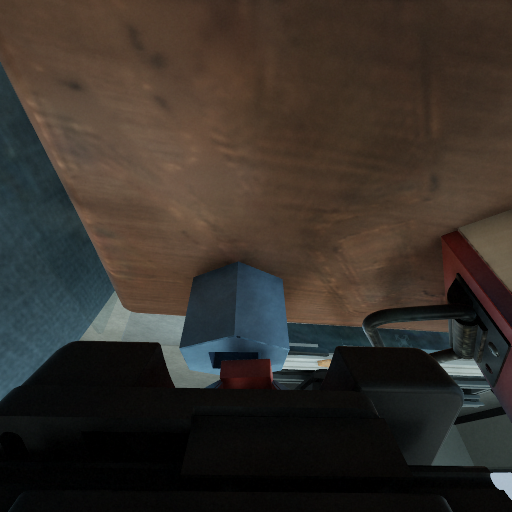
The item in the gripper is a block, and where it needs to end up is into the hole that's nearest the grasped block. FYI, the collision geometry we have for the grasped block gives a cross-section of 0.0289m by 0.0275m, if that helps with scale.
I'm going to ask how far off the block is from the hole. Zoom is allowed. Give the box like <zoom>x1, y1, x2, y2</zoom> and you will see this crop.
<zoom>190, 310, 330, 450</zoom>
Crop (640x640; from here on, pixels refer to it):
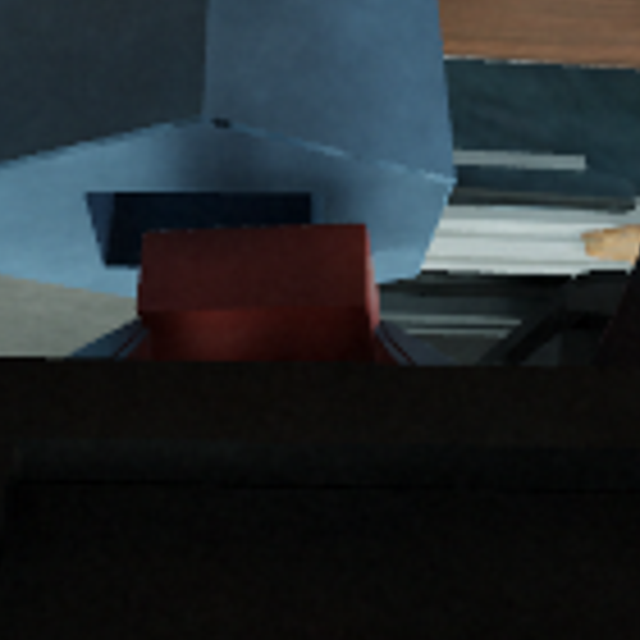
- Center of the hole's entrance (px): [207, 233]
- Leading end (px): [267, 265]
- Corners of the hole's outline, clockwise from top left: [83, 191], [326, 193], [313, 268], [103, 267]
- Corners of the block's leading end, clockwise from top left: [141, 228], [366, 219], [379, 297], [181, 304]
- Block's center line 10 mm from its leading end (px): [265, 344]
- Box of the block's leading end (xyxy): [141, 219, 379, 304]
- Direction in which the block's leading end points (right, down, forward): [0.01, -0.71, 0.71]
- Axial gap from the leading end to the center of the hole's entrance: 4.9 mm
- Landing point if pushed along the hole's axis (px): [267, 228]
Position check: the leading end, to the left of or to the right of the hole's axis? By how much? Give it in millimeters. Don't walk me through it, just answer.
8.4 mm right
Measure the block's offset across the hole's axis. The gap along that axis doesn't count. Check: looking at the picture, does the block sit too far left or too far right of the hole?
Too far right
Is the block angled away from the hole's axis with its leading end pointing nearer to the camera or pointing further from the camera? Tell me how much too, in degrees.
2.8 deg further
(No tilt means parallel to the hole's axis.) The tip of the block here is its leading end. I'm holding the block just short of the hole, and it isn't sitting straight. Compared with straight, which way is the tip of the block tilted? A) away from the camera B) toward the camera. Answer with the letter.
A
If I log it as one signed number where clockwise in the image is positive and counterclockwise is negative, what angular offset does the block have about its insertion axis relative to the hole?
-8.9°
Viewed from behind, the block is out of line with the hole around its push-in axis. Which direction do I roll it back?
Clockwise
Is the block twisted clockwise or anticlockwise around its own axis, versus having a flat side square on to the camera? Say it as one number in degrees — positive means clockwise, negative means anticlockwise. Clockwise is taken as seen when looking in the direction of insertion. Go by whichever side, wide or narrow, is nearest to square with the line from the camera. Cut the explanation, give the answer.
-8.1
